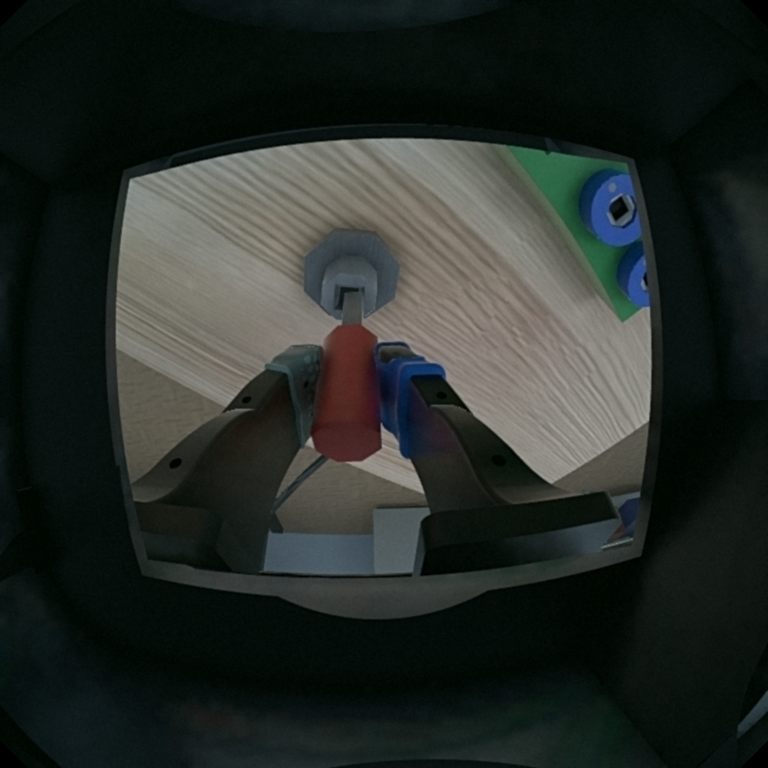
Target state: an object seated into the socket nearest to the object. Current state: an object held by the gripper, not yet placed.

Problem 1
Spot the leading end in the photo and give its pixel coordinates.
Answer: [354, 297]
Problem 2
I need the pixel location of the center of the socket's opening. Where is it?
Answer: [348, 298]
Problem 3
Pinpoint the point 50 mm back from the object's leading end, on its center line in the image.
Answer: [349, 375]
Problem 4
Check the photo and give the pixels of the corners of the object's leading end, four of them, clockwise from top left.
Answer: [345, 291], [362, 290], [363, 304], [346, 305]
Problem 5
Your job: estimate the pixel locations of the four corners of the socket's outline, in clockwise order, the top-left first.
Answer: [335, 285], [363, 287], [360, 311], [334, 308]
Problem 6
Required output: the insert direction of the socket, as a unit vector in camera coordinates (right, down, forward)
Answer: [-0.03, -0.68, 0.73]
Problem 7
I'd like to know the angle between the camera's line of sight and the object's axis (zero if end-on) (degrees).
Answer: 30°
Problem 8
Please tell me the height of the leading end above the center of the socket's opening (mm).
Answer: 2 mm
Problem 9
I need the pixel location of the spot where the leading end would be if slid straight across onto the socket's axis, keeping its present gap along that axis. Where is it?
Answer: [348, 300]
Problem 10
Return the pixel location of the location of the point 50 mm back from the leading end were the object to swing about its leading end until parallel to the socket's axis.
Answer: [349, 374]
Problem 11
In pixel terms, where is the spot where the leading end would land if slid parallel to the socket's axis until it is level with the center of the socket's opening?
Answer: [354, 295]
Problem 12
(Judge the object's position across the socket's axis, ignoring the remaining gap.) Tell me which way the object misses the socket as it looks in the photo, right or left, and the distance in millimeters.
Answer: Right, 2 millimeters
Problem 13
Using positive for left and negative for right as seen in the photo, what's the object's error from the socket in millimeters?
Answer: -2 mm
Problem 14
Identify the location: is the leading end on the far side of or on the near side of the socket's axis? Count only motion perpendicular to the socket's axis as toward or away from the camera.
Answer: Near side
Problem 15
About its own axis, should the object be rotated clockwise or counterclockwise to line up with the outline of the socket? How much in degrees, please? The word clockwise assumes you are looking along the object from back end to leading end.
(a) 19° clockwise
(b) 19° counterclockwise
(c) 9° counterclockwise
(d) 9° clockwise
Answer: d
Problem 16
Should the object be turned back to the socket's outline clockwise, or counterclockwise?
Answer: clockwise
